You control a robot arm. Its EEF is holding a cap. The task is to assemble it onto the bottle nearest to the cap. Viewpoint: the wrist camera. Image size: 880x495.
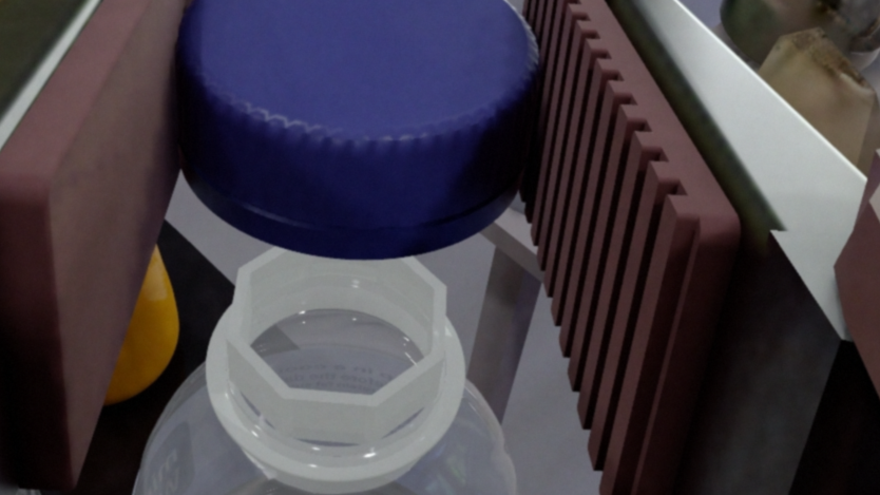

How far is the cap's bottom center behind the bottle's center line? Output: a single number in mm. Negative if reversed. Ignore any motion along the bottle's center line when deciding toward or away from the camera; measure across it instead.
-3.3
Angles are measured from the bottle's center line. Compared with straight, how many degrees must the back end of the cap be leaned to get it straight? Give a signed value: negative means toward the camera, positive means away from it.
-9°
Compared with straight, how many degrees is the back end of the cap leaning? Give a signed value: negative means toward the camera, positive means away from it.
+9°
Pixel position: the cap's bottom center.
(352, 145)
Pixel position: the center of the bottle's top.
(338, 312)
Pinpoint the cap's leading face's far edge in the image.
(357, 54)
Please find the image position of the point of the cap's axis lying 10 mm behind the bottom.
(358, 48)
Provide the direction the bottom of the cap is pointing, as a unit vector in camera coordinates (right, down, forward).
[-0.06, 0.72, 0.69]
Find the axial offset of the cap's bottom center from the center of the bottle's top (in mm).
29.7 mm
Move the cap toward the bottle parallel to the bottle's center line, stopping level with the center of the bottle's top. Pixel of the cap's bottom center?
(340, 335)
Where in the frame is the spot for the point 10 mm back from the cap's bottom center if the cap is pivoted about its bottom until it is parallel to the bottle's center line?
(357, 60)
